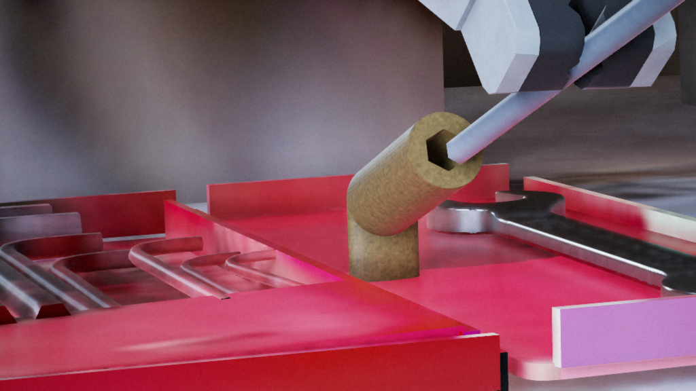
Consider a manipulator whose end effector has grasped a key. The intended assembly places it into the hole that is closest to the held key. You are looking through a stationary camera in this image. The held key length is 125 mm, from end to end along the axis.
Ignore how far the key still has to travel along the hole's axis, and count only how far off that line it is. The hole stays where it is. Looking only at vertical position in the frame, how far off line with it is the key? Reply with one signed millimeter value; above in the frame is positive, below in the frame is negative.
-1.8 mm

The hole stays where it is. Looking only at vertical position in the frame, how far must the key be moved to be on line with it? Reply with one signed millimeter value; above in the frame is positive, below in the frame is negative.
+1.8 mm

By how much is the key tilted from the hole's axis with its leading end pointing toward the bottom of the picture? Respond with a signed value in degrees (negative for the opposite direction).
2

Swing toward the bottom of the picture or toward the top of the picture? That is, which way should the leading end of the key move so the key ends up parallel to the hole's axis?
up

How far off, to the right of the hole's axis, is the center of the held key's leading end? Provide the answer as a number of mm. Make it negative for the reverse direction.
0.6

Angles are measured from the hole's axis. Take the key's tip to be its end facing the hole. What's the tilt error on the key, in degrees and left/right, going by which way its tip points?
3° left
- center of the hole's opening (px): [446, 149]
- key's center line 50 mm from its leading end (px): [563, 72]
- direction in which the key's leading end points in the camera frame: [-0.36, 0.28, 0.89]
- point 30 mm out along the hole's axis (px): [497, 110]
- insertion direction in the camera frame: [-0.30, 0.25, 0.92]
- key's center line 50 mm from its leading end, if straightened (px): [550, 80]
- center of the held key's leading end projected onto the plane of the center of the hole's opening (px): [448, 158]
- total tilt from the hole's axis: 4 degrees
